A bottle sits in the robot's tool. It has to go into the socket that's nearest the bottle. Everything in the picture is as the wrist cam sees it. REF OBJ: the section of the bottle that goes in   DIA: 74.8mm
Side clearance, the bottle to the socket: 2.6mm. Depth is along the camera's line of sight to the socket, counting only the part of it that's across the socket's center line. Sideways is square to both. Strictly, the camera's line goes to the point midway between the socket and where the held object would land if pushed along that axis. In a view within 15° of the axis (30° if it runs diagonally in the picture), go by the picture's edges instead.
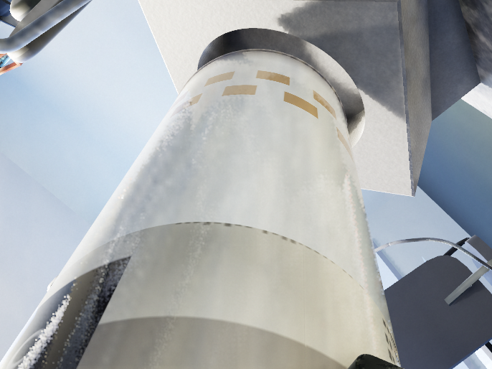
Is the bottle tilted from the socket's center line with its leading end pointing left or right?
Left
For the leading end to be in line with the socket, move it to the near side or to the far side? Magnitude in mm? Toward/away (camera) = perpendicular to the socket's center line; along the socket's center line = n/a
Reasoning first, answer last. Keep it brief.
Leading end at [258, 135], socket at [277, 101]
Gap along the axis ≈ 21.6 mm
Pushed straight in, it lands at [276, 101]
Its miss has a component of 0.2 px to the near side
Scale that way ≈ 1.48 px/mm
Offset = 0.2 / 1.48 = 0.1 mm
So: Far side, 0.1 mm
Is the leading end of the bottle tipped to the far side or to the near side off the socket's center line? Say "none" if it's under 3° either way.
Far side
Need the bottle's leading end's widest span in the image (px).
177 px
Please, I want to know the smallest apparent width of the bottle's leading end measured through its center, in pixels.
163 px
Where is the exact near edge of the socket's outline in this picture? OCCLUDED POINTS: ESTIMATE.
[309, 42]
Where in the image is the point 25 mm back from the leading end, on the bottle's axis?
[254, 160]
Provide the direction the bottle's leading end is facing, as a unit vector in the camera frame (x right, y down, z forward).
[0.01, -0.31, 0.95]
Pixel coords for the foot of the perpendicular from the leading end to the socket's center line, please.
[260, 135]
